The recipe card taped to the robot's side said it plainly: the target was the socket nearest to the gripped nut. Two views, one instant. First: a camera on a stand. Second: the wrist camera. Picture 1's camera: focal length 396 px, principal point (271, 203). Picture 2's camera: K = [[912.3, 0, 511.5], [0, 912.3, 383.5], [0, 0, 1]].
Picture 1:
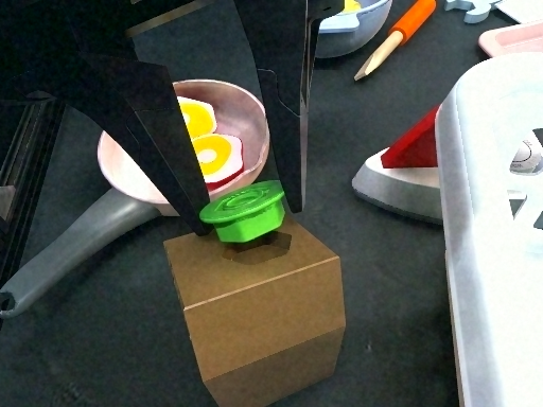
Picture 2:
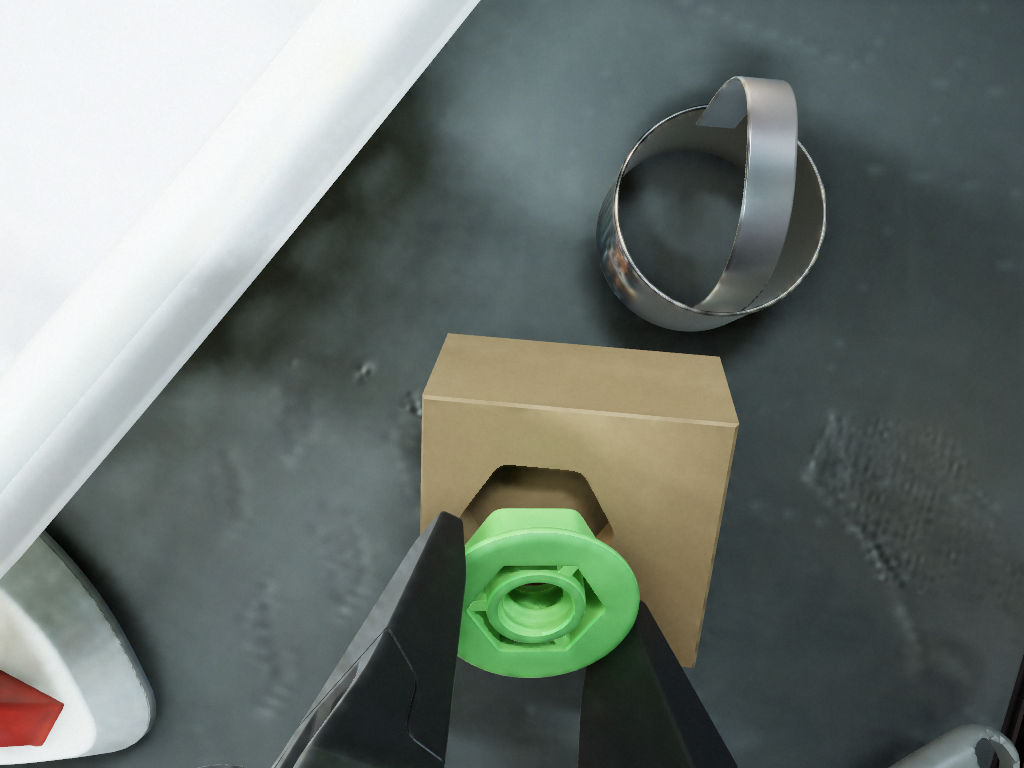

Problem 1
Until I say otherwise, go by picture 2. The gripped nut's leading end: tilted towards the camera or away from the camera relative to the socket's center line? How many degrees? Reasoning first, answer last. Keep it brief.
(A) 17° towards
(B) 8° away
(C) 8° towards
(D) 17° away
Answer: Leading end at (531, 559)
10 mm back along its center line: (535, 601)
If it were straight, that would be at (527, 594)
The difference has a component of 6.6 px away from the camera
At about 4.82 px/mm, that's 6.6 / 4.82 = 1.4 mm
Its tail end leans asin(1.4 / 10) = 8° that way, so its leading end points towards the camera
Answer: C

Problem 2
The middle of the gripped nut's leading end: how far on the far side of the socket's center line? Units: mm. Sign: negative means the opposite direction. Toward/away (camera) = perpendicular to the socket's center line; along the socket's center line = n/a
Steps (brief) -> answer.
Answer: Picture 2: leading end at (531, 559), socket at (536, 528)
Picture 1: leading end at (253, 227), socket at (257, 245)
Let g be the gap along the axis, d the offset away from picture 2's camera, and s the offset to the right in picture 2
s ≈ -0.1 mm
In picture 2 it looks 5.4 mm out along the axis: 0.56 g + 0.83 d = 5.4
In picture 1 it looks 7.2 mm out along the axis: 0.89 g + 0.45 d - 0.1 s = 7.2
Solving: g = 7.3 mm, d = 1.6 mm
Answer: +1.6

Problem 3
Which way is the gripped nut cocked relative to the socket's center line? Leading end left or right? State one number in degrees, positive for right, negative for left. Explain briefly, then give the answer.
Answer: Leading end at (531, 559)
10 mm back along its center line: (535, 601)
If it were straight, that would be at (527, 594)
The difference has a component of 8.8 px right
At about 5.99 px/mm, that's 8.8 / 5.99 = 1.5 mm
Its tail end leans asin(1.5 / 10) = 9° that way, so its leading end points left
Answer: -9
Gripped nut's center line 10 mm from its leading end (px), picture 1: (244, 203)
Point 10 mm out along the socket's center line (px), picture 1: (253, 222)
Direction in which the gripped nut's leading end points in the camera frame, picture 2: [-0.05, -0.55, 0.83]
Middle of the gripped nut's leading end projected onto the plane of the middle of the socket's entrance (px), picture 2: (534, 535)
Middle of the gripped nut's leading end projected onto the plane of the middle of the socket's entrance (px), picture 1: (256, 243)

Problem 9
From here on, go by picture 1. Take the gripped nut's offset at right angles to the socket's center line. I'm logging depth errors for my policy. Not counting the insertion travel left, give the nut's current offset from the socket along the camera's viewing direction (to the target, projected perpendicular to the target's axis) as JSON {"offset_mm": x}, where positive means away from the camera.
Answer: {"offset_mm": 1.7}

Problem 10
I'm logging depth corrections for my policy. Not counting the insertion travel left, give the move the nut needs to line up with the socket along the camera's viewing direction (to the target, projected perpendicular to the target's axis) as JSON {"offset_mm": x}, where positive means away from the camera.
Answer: {"offset_mm": -1.7}

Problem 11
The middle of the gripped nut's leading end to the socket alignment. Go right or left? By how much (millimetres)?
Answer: 0.3 mm right
